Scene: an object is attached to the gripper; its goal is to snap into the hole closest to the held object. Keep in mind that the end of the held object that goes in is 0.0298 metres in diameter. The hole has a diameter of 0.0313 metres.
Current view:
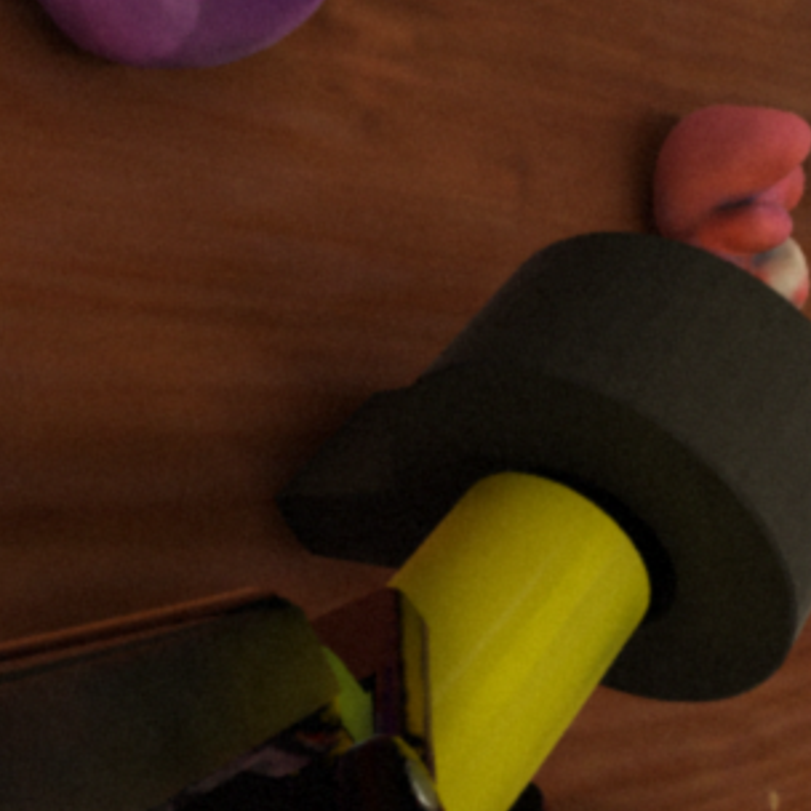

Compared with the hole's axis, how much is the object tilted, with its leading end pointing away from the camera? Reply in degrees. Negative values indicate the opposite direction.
3
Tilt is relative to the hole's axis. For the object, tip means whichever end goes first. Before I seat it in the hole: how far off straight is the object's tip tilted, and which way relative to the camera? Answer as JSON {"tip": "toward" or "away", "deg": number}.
{"tip": "away", "deg": 3}
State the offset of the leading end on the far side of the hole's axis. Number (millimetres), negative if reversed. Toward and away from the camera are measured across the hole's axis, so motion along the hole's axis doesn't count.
-3.1
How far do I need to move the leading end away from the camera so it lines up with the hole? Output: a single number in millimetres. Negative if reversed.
3.1
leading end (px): (554, 555)
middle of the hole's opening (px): (578, 549)
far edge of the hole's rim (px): (544, 594)
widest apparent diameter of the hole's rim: 219 px
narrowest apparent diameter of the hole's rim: 121 px
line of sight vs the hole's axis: 57°
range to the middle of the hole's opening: 18.6 cm
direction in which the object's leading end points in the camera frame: [0.58, -0.52, 0.63]
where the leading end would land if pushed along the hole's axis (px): (572, 530)
